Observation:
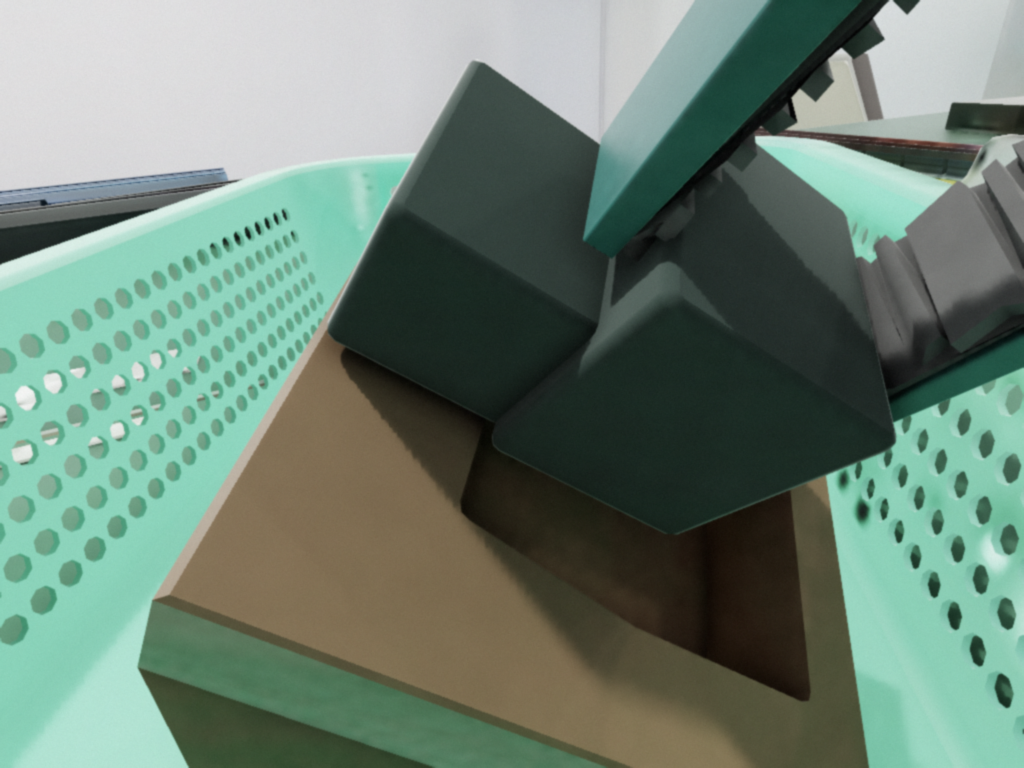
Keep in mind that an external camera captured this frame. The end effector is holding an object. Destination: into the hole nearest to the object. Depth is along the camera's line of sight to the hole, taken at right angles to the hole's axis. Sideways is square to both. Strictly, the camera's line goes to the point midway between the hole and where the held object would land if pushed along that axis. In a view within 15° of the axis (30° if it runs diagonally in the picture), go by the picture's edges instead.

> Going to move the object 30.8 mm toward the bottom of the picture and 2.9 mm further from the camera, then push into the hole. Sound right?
Yes. It's already straight, so go ahead.
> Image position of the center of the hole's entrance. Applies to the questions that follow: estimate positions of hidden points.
(656, 487)
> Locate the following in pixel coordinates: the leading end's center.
(536, 345)
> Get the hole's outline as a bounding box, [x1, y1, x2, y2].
[463, 317, 808, 695]
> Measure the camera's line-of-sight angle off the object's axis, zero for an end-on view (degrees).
47
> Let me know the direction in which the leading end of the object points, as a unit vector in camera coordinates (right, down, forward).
[-0.50, 0.46, 0.74]
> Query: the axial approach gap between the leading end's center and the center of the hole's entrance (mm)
1.3
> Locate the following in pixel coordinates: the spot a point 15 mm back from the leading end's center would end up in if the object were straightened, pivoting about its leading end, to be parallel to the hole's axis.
(588, 291)
